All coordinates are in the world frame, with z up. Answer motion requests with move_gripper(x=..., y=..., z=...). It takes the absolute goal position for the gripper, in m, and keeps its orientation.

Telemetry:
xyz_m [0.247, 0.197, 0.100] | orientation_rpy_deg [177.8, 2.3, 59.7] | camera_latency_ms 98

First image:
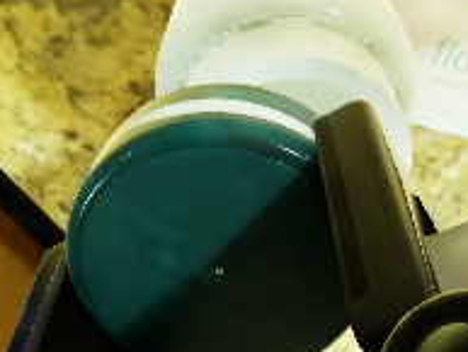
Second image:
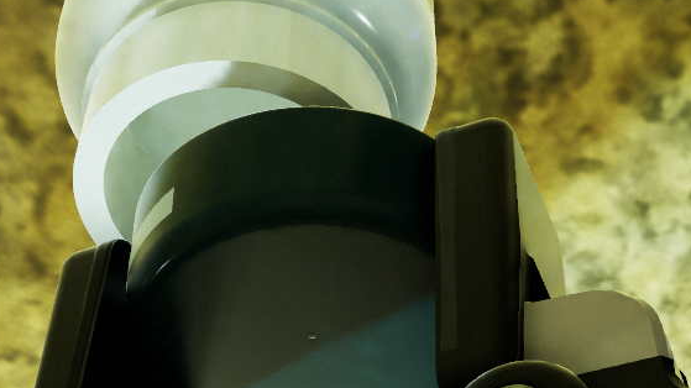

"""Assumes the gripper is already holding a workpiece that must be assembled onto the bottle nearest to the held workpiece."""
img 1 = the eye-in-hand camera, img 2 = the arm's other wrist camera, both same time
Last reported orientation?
[177.8, 2.3, 59.7]
